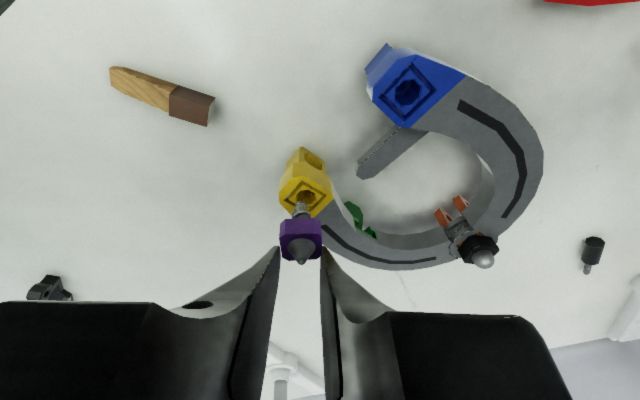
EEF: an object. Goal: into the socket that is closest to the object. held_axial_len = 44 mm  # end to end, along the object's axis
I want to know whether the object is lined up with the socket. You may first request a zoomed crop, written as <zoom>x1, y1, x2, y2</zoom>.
<zoom>250, 180, 350, 280</zoom>
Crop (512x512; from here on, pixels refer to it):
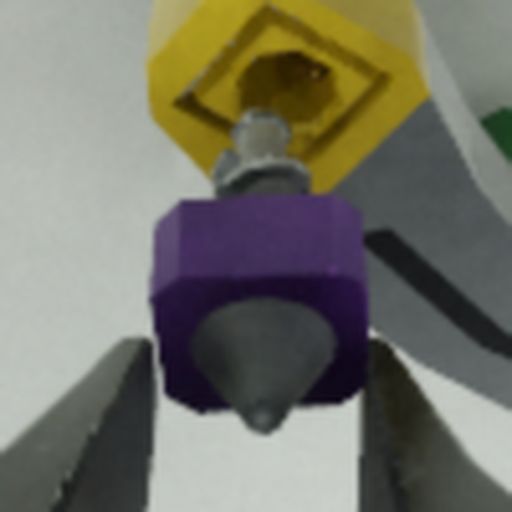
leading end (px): (261, 120)
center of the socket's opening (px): (285, 93)
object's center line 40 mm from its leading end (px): (263, 394)
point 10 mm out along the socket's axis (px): (285, 147)
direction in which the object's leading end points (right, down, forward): [-0.06, -0.65, 0.76]
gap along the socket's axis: 9 mm
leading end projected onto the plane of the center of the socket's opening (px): (262, 74)
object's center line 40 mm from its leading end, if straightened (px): (254, 395)
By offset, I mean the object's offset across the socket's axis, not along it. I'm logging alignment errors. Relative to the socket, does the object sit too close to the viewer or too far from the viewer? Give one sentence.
It sits too close to the viewer.
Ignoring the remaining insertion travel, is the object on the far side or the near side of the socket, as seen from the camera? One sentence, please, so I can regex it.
It is on the near side.
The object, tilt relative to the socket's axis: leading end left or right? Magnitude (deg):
left, 1°
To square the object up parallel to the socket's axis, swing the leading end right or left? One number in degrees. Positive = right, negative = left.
+1
